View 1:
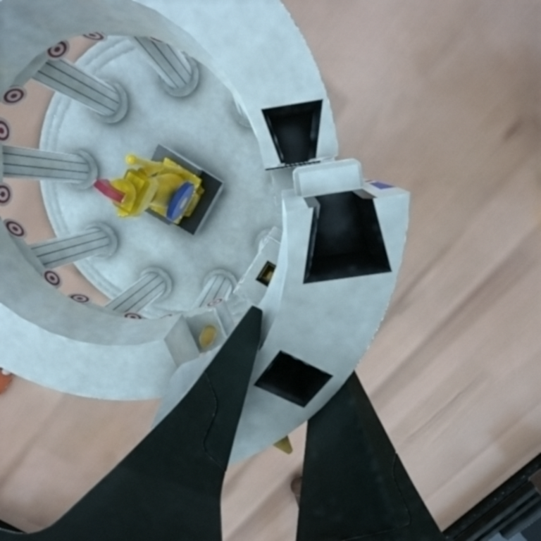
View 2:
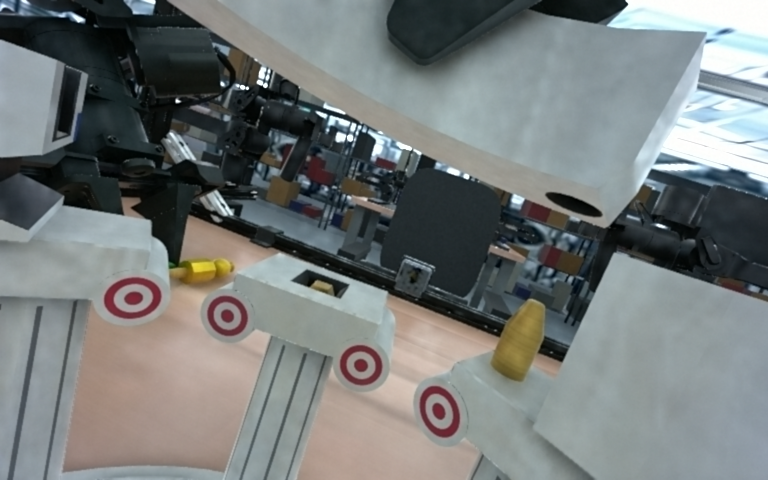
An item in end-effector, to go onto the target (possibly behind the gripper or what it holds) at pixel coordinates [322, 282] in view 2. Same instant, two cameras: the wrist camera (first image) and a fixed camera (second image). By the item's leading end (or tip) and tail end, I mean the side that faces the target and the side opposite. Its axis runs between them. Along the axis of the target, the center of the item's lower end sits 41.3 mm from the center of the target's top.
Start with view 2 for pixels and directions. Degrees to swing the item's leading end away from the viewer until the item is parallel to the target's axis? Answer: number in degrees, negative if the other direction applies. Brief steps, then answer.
Leading end at (385, 114)
10 mm back along its center line: (406, 72)
If it were straight, that would be at (400, 68)
The difference has a component of 1.1 px away from the viewer
At about 1.56 px/mm, that's 1.1 / 1.56 = 0.7 mm
Its tail end leans asin(0.7 / 10) = 4° that way, so its leading end points toward the viewer
Answer: 4

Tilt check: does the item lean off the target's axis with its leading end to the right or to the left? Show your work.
Leading end at (385, 114)
10 mm back along its center line: (406, 72)
If it were straight, that would be at (400, 68)
The difference has a component of 7.1 px to the right
At about 4.61 px/mm, that's 7.1 / 4.61 = 1.5 mm
Its tail end leans asin(1.5 / 10) = 9° that way, so its leading end points to the left
Answer: left

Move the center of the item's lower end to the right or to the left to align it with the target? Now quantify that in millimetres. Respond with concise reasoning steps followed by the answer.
Leading end at (385, 114), target at (322, 282)
Gap along the axis ≈ 41.3 mm
Pushed straight on, it lands at (330, 283)
Its miss has a component of 7.7 px to the right
Scale that way ≈ 4.2 px/mm
Offset = 7.7 / 4.2 = 1.8 mm
Answer: 1.8 mm left

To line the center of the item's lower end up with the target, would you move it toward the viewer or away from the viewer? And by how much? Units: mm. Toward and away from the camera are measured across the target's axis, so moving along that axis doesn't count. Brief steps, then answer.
View 2: leading end at (385, 114), target at (322, 282)
View 1: leading end at (271, 311), target at (271, 276)
Let g be the gap along the axis, d the offset away from view 2's camera, and s the offset to the right in view 2
s ≈ 1.8 mm
In view 2 it looks 39.2 mm out along the axis: 0.94 g + 0.33 d = 39.2
In view 1 it looks 0.1 mm across the axis (right is positive): 0.93 d - 0.38 s = 0.1
Solving: g = 41.4 mm, d = 0.8 mm
Answer: 0.8 mm toward
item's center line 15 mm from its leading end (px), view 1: (271, 336)
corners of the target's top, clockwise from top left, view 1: (268, 236), (308, 260), (273, 312), (235, 291)
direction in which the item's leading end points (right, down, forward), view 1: [0.00, -0.42, 0.91]
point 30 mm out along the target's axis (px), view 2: (361, 160)
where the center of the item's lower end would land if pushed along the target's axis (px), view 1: (271, 280)

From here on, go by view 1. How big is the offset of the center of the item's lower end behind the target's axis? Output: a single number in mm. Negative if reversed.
2.0

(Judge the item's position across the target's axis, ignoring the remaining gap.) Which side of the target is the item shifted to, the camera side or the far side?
The far side, 2.0 mm.

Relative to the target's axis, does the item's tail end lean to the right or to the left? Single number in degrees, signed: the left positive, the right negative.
0
